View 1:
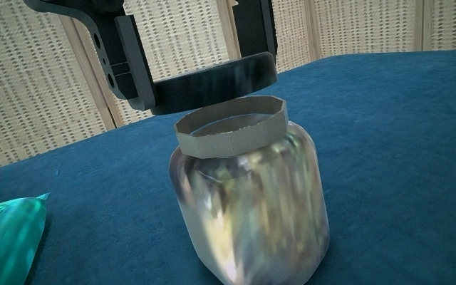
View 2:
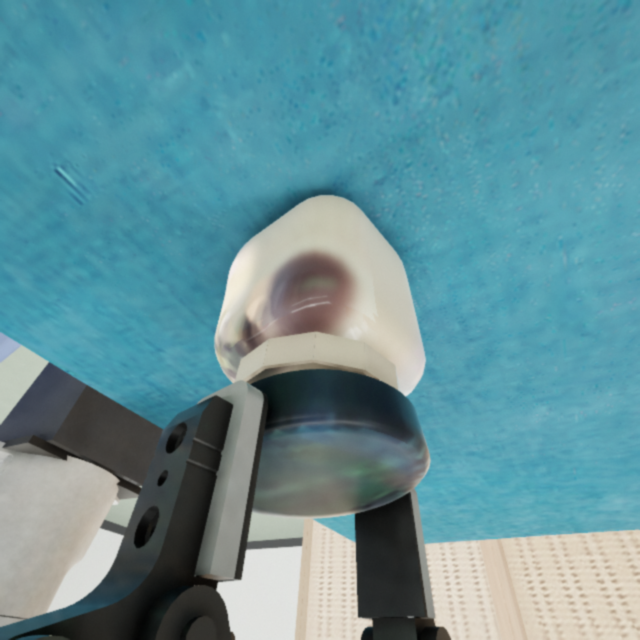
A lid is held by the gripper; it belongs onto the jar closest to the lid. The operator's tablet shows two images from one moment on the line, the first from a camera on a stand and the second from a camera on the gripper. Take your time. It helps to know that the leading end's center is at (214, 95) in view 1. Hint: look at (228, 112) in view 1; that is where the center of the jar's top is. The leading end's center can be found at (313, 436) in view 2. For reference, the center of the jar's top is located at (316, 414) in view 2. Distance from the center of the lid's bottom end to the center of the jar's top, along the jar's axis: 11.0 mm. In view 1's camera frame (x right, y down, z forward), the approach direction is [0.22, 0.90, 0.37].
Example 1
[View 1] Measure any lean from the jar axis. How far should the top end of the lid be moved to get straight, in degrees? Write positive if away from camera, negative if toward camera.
-5°

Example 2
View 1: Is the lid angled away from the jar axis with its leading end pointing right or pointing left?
Right

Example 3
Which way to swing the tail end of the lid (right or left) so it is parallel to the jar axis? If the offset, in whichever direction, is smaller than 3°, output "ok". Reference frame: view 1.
ok
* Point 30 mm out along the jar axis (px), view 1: (215, 56)
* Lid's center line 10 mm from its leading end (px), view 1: (208, 76)
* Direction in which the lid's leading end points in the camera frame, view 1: [0.26, 0.92, 0.28]
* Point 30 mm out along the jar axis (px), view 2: (309, 505)
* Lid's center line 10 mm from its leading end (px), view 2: (313, 466)
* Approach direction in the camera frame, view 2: [0.06, -0.71, 0.71]
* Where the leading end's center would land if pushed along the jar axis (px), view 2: (315, 406)
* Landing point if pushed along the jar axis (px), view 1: (219, 115)
